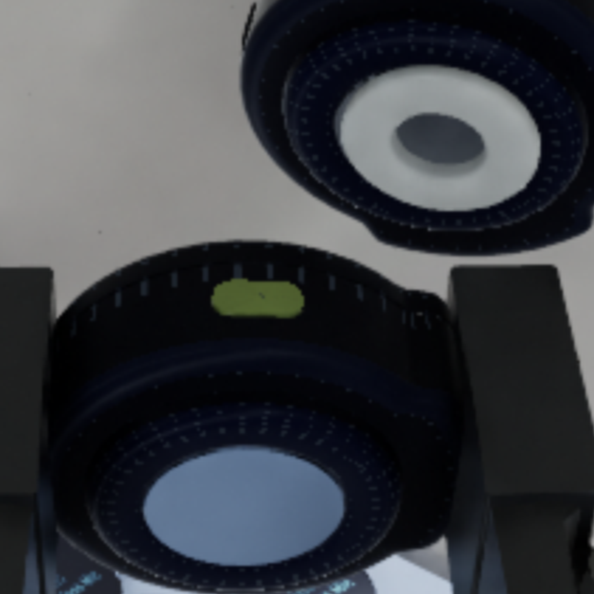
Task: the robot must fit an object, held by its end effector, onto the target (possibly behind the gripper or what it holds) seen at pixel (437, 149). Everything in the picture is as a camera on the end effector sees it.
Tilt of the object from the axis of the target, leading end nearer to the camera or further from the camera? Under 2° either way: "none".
Further
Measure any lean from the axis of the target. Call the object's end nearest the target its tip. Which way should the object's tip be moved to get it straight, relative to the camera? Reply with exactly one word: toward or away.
toward
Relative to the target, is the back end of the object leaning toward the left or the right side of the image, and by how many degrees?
Toward the right side, 14 degrees
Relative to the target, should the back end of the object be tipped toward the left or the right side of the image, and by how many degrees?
Toward the left side, 14 degrees
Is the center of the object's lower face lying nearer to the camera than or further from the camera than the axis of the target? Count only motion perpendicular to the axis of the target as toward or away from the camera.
Further
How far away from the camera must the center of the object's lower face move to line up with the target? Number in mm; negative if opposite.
-12.0
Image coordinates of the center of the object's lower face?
[252, 373]
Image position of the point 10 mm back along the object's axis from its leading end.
[256, 484]
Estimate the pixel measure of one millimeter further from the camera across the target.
9.4
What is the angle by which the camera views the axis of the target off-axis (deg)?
49
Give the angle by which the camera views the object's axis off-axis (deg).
51
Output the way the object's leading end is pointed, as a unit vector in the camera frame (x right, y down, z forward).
[0.01, -0.78, 0.62]
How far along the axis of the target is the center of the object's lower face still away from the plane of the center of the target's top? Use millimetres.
14.4 mm
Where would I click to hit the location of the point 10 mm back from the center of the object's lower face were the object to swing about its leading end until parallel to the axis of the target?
[221, 487]
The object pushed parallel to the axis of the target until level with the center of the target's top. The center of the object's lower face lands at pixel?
[293, 222]
